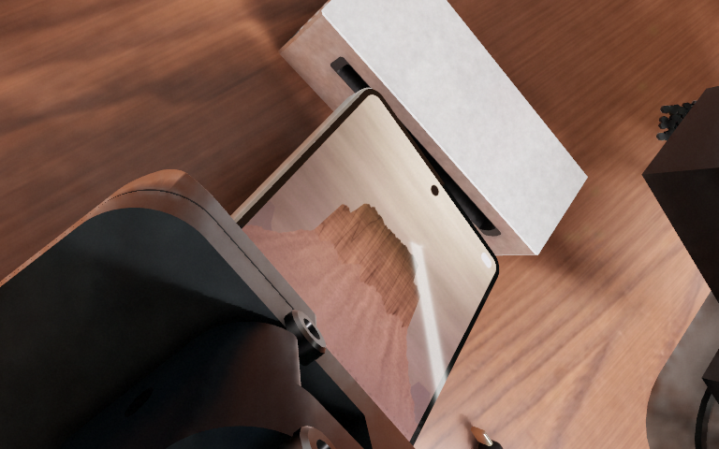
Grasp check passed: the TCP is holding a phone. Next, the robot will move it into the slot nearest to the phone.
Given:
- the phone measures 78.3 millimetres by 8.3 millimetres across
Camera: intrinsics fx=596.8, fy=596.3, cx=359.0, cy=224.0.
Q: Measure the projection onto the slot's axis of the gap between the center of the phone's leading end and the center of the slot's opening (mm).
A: 10 mm
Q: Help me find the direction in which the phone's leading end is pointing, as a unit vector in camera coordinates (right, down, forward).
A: [0.48, -0.63, 0.61]
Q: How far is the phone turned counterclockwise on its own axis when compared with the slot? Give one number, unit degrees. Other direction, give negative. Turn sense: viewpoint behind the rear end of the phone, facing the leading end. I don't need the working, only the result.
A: -3.5
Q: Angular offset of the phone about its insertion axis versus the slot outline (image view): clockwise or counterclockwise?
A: clockwise
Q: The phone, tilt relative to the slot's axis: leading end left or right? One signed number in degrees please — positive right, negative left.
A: -1.2
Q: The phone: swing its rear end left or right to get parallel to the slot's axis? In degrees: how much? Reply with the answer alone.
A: Left, 1.2°
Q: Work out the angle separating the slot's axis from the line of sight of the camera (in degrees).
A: 61.1°
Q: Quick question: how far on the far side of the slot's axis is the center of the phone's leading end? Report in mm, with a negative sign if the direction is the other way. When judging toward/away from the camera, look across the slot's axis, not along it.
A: -9
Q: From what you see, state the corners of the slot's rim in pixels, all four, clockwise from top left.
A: (336,71), (348,63), (496,228), (480,229)
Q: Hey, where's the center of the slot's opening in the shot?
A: (419,153)
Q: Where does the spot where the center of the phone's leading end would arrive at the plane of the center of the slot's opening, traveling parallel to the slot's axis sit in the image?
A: (450,160)
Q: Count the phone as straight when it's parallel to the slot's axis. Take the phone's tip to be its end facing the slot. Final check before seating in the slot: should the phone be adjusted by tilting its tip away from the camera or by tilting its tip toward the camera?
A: It should be adjusted by tilting its tip 17.6° toward the camera.
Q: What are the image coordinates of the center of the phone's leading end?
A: (433,182)
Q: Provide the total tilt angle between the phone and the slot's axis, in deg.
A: 17.6°
